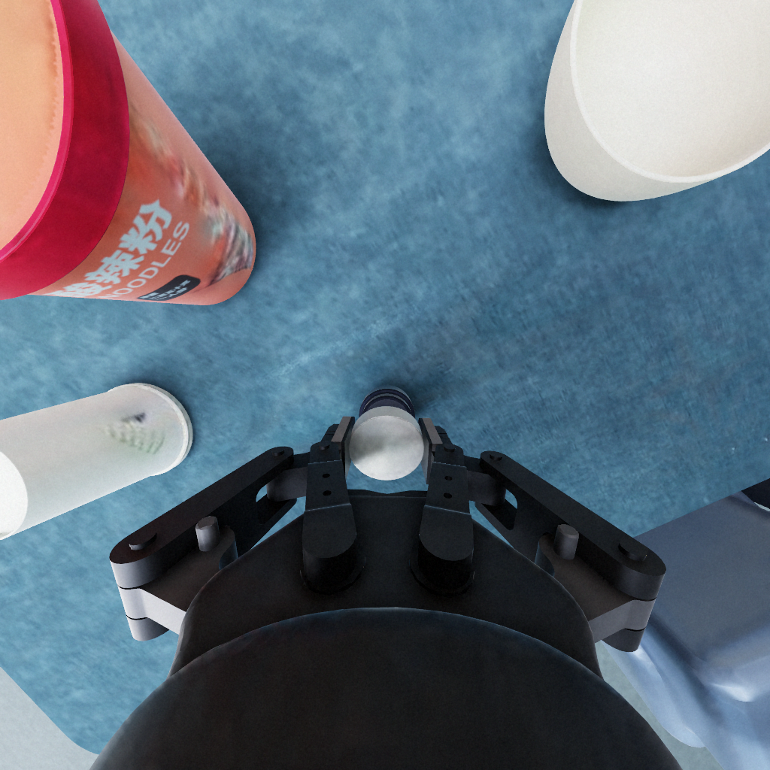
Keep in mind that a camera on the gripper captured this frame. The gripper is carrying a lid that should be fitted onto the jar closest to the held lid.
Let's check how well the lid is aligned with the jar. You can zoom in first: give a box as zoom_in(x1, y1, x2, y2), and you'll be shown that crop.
zoom_in(330, 370, 450, 490)
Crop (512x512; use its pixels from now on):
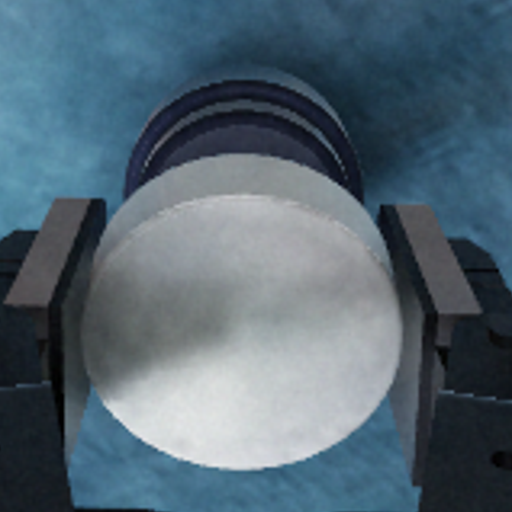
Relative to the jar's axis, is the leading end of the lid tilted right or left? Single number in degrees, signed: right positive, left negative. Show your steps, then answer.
Leading end at [241, 287]
10 mm back along its center line: [241, 330]
If it were straight, that would be at [241, 315]
The difference has a component of 0.1 px right
At about 8.01 px/mm, that's 0.1 / 8.01 = 0.0 mm
Its rear end leans asin(0.0 / 10) = 0° that way
=> 0
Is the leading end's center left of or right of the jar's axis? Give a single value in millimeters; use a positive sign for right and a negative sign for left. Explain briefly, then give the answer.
Leading end at [241, 287], jar at [243, 221]
Gap along the axis ≈ 23.3 mm
Pushed straight on, it lands at [242, 233]
Its miss has a component of 1.2 px left
Scale that way ≈ 6.47 px/mm
Offset = 1.2 / 6.47 = 0.2 mm
=> -0.2
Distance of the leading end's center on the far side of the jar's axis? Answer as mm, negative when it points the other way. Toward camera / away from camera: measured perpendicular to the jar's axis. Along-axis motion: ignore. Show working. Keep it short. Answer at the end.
Leading end at [241, 287], jar at [243, 221]
Gap along the axis ≈ 23.3 mm
Pushed straight on, it lands at [242, 233]
Its miss has a component of 12.1 px farther from the camera
Scale that way ≈ 6.2 px/mm
Offset = 12.1 / 6.2 = 2.0 mm
=> +2.0
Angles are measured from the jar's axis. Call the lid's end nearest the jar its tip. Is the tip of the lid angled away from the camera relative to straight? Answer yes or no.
no
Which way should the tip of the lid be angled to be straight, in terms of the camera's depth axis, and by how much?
Away from the camera, 11°
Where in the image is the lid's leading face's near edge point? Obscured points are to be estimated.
[242, 151]
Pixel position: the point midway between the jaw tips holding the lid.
[240, 278]
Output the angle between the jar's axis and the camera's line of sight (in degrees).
17
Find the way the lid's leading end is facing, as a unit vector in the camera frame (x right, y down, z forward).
[0.01, -0.35, 0.94]
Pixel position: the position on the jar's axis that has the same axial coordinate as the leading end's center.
[243, 273]
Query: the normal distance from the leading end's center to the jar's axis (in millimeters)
2.0
